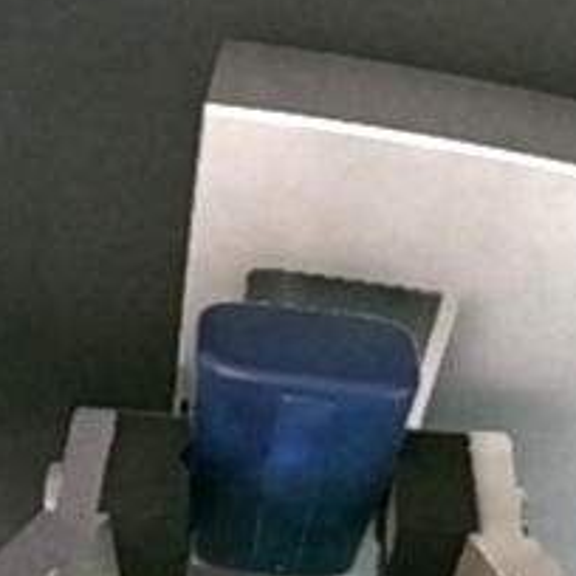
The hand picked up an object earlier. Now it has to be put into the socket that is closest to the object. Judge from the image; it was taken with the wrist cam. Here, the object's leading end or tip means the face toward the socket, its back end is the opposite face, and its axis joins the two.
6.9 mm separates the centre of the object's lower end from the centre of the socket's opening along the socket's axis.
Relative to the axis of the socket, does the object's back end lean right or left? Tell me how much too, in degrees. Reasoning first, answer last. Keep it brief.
Leading end at (288, 414)
10 mm back along its center line: (285, 475)
If it were straight, that would be at (286, 469)
The difference has a component of 0.6 px left
At about 8.34 px/mm, that's 0.6 / 8.34 = 0.1 mm
Its back end leans asin(0.1 / 10) = 1° that way, so its leading end points right
Final answer: left, 1°
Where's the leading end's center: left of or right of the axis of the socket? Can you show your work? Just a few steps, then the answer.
Leading end at (288, 414), socket at (329, 401)
Gap along the axis ≈ 6.9 mm
Pushed straight in, it lands at (290, 380)
Its miss has a component of 39.2 px left
Scale that way ≈ 7.52 px/mm
Offset = 39.2 / 7.52 = 5.2 mm
Final answer: left
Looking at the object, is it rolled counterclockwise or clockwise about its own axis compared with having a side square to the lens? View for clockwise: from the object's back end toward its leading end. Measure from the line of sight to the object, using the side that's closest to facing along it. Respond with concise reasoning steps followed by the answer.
Across its leading end, its midline runs from (198, 404) to (377, 424)
Square to the camera, that would run from (198, 409) to (378, 419)
So it's rolled about 5° clockwise
Final answer: clockwise
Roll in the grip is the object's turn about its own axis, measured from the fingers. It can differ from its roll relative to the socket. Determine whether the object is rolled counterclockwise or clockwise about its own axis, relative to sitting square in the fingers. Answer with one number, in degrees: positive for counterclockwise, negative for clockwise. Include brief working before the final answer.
Across its leading end, its midline runs from (198, 404) to (377, 424)
Square in the fingers, that would run from (198, 408) to (378, 421)
So it's rolled about 3° clockwise
Final answer: -3
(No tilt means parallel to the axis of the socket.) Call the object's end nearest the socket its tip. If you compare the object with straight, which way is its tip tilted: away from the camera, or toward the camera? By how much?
Toward the camera, 5 degrees
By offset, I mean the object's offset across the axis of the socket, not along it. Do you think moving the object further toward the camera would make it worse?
Yes
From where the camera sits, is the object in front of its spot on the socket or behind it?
in front
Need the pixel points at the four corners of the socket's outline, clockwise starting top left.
(248, 264), (460, 295), (394, 512), (218, 491)
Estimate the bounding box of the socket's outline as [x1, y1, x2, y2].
[218, 264, 460, 512]
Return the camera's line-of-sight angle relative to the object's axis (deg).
47°
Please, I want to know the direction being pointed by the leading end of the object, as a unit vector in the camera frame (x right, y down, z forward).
[0.00, -0.78, 0.63]
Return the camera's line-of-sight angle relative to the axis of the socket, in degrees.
40°
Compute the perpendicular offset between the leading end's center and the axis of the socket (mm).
6.2 mm
